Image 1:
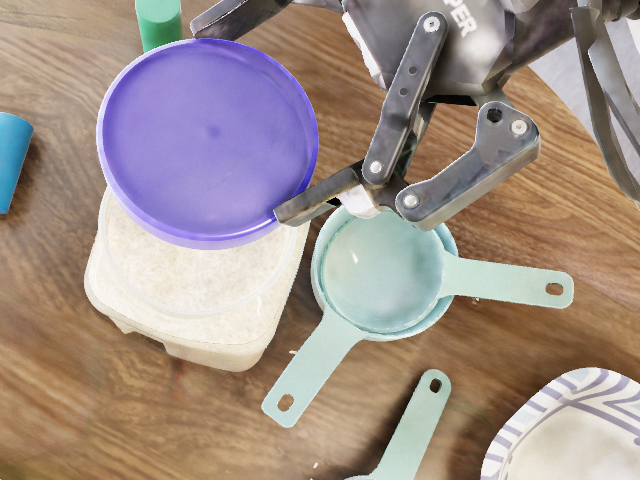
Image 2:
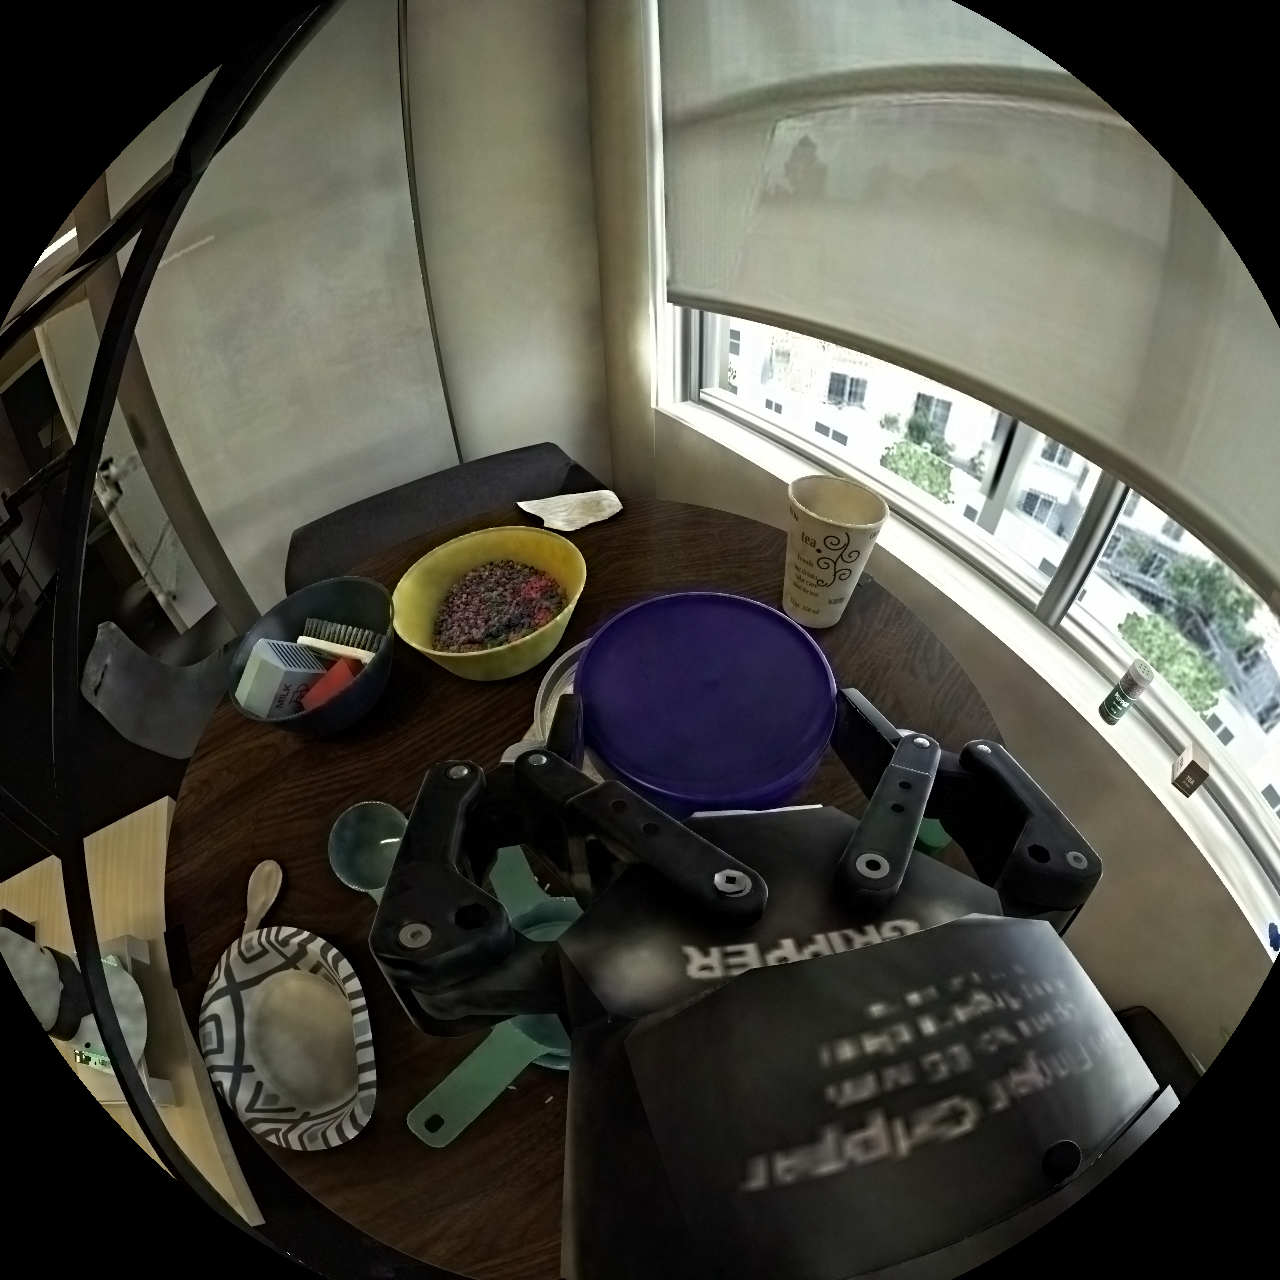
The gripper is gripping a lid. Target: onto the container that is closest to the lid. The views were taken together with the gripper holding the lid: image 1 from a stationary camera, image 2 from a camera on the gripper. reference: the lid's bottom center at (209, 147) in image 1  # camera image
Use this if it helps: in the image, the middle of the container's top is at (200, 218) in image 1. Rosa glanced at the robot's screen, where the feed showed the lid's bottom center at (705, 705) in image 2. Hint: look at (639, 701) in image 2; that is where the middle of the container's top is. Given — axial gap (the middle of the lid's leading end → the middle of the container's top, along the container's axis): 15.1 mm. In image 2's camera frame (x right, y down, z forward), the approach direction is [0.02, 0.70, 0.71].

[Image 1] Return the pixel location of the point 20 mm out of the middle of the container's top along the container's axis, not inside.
(198, 204)

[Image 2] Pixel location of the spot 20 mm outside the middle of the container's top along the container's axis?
(638, 668)

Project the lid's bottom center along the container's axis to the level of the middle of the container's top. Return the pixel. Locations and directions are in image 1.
(210, 160)

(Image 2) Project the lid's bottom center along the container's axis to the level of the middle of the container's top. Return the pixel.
(702, 728)

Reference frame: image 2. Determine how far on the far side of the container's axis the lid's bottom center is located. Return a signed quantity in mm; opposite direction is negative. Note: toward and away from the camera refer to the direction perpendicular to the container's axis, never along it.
-12.2

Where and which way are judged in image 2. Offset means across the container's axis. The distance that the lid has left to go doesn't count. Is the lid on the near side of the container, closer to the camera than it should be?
Yes

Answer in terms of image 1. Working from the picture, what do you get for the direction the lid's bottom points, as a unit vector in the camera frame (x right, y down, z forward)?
[-0.15, 0.27, 0.95]

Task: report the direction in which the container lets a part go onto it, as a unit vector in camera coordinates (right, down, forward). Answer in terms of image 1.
[-0.13, 0.26, 0.96]

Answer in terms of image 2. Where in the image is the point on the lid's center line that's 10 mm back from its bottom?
(708, 688)

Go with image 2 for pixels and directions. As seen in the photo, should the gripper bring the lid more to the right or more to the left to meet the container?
It should bring it more to the left.

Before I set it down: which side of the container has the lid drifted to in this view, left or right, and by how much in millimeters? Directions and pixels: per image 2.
Right, 25.7 millimeters

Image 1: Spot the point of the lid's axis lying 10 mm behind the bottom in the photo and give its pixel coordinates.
(209, 138)

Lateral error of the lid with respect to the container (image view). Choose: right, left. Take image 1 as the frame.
Right
